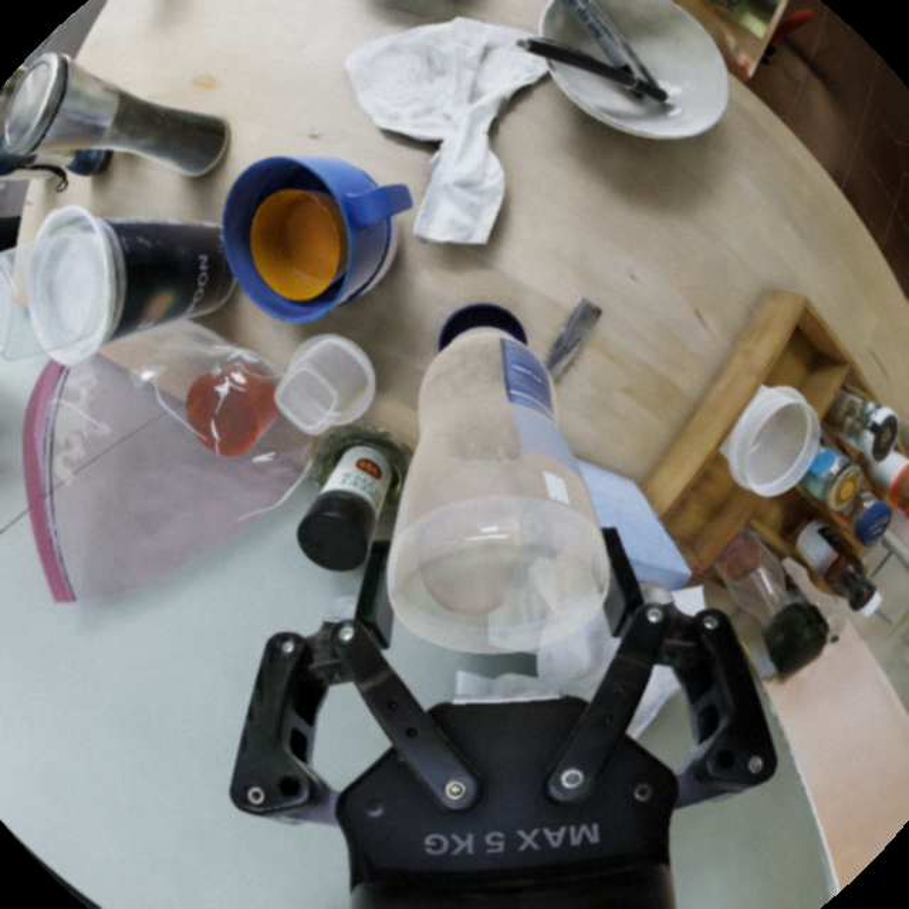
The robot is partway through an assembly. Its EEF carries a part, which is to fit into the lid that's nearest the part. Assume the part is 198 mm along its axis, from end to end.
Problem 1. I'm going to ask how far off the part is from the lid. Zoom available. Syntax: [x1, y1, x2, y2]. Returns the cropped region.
[260, 190, 630, 560]
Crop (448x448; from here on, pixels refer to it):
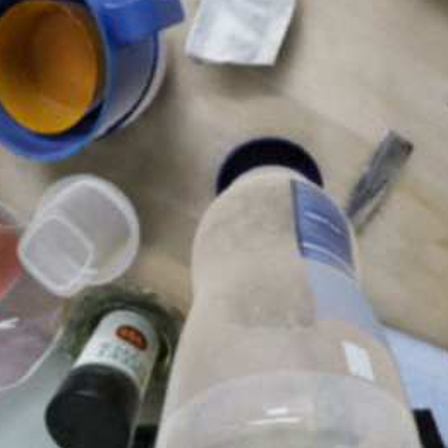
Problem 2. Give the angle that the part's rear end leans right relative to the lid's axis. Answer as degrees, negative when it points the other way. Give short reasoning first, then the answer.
Leading end at (271, 213)
50 mm back along its center line: (274, 254)
If it were straight, that would be at (274, 235)
The difference has a component of 1.5 px right
At about 1.96 px/mm, that's 1.5 / 1.96 = 0.8 mm
Its rear end leans asin(0.8 / 50) = 1° that way, so its leading end points left
Answer: 1
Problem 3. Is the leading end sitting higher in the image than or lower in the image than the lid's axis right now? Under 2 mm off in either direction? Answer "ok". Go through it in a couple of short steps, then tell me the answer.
Leading end at (271, 213), lid at (269, 190)
Gap along the axis ≈ 7.8 mm
Pushed straight in, it lands at (271, 210)
Its miss has a component of 19.3 px down in the image
Scale that way ≈ 1.58 px/mm
Offset = 19.3 / 1.58 = 12.2 mm
Answer: lower
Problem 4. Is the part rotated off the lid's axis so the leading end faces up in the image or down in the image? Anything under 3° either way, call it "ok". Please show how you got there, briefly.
Leading end at (271, 213)
50 mm back along its center line: (274, 254)
If it were straight, that would be at (274, 235)
The difference has a component of 19.0 px down in the image
At about 1.87 px/mm, that's 19.0 / 1.87 = 10.2 mm
Its rear end leans asin(10.2 / 50) = 12° that way, so its leading end points up in the image
Answer: up
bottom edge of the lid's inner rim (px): (268, 239)
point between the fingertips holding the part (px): (284, 416)
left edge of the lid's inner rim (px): (218, 190)
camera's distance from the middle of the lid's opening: 30.1 cm
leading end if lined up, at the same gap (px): (269, 193)
